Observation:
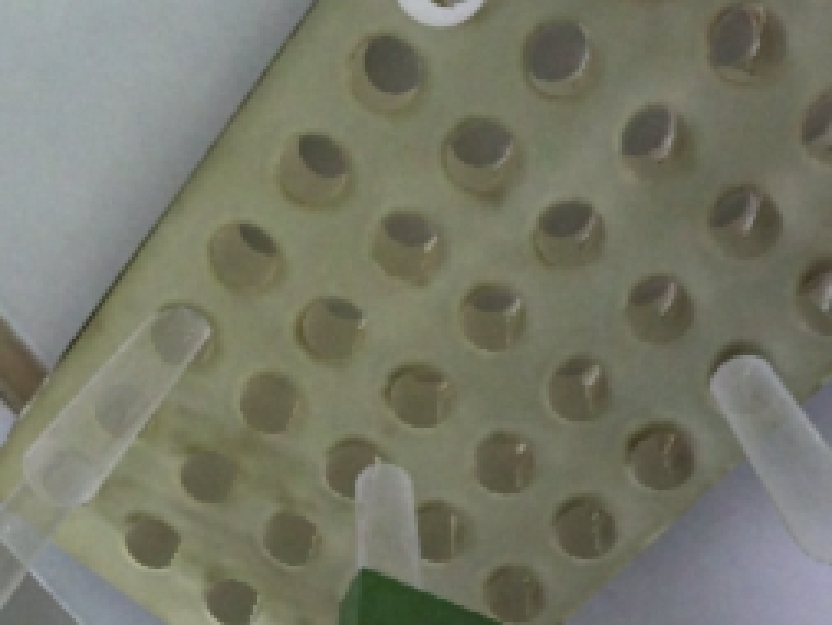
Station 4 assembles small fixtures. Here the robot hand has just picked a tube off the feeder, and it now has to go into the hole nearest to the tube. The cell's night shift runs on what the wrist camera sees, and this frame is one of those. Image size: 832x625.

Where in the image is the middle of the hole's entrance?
(354, 472)
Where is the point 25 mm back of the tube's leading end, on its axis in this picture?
(388, 563)
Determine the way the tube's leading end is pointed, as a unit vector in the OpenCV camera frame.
[-0.03, -0.35, 0.94]
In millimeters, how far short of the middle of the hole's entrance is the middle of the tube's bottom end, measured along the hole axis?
1.3 mm
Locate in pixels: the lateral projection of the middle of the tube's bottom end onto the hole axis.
(354, 475)
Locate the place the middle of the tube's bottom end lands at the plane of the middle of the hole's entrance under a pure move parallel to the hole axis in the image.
(384, 483)
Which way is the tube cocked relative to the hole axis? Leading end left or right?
Left
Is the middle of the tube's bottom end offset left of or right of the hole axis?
Right
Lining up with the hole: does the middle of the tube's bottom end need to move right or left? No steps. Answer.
Left
